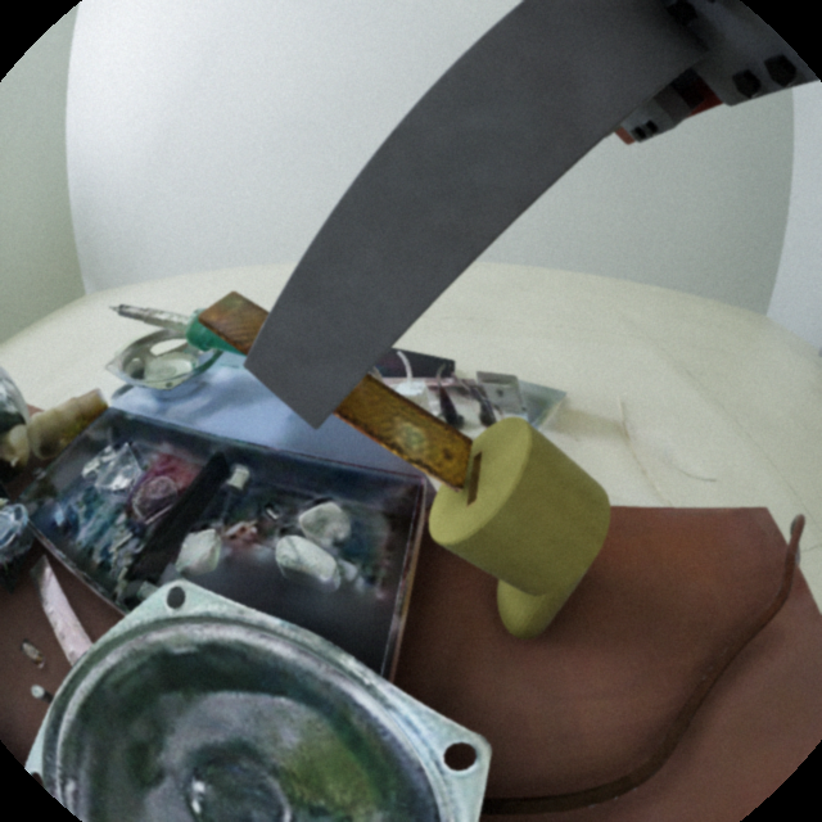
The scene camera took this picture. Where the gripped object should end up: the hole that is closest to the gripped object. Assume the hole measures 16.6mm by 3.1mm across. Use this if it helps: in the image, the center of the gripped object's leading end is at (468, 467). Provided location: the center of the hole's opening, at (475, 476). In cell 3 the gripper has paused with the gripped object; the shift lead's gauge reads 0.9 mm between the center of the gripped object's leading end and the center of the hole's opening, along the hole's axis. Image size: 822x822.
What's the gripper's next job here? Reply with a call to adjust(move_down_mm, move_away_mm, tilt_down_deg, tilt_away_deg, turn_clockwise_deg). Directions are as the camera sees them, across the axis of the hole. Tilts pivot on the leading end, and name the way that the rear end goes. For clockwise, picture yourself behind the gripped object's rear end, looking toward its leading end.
adjust(0.9, -4.1, -4, -5, -10)
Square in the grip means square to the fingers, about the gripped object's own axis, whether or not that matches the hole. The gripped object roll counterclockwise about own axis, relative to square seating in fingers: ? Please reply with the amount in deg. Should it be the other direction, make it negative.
-10.2
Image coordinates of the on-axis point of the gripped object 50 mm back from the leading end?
(286, 352)
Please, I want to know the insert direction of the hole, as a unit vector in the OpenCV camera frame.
[0.79, 0.59, 0.16]
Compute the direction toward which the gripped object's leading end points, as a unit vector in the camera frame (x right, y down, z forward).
[0.84, 0.53, 0.08]
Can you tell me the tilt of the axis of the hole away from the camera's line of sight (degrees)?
66.5 deg
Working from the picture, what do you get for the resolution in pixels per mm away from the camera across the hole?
1.8
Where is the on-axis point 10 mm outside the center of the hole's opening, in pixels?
(440, 452)
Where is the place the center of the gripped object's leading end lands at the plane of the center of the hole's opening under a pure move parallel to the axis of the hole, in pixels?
(471, 469)
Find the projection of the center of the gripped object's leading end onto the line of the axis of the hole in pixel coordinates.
(472, 474)
